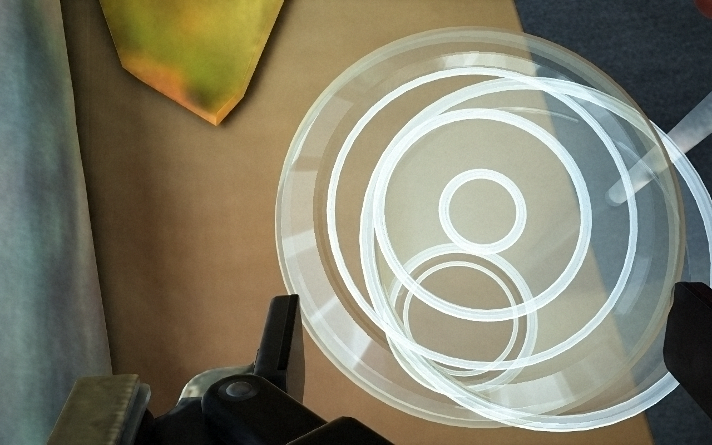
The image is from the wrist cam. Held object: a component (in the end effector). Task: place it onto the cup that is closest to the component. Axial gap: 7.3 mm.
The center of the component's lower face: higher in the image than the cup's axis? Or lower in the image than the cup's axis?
higher
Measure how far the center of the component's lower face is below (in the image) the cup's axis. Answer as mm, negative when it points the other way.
-3
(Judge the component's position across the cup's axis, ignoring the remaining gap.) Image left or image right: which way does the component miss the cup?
Image left
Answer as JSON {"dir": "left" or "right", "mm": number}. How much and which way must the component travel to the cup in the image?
{"dir": "right", "mm": 19}
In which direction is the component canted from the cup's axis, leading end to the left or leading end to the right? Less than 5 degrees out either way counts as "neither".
neither
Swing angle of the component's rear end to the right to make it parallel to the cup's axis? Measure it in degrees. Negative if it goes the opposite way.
0.4
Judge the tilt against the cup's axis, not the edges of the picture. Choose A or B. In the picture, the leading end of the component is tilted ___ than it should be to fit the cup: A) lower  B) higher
B
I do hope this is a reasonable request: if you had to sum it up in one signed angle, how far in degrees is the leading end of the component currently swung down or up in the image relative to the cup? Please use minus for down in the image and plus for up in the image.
+4.2°
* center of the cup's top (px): (544, 238)
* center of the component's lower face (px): (475, 219)
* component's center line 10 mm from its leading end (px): (484, 208)
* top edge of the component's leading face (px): (468, 36)
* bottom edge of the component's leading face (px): (484, 428)
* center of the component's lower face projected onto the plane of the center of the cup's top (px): (470, 227)
